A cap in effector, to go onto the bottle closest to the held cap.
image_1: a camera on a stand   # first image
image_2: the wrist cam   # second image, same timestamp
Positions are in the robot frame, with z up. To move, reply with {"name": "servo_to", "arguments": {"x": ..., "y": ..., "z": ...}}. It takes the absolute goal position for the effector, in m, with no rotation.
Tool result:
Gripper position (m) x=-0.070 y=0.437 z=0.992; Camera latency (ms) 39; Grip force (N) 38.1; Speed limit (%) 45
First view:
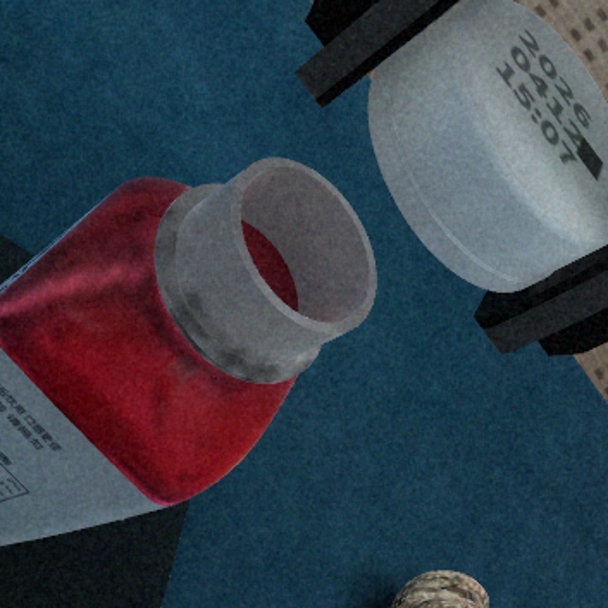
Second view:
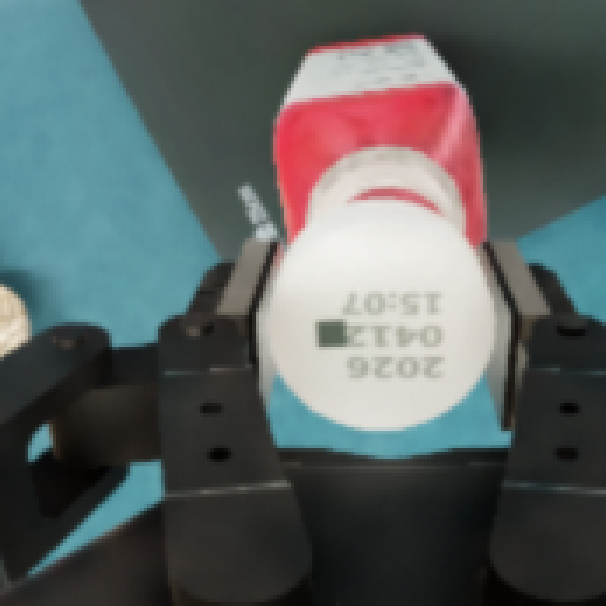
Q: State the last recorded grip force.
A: 38.1 N
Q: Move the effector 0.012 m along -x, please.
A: {"name": "servo_to", "arguments": {"x": -0.082, "y": 0.437, "z": 0.992}}
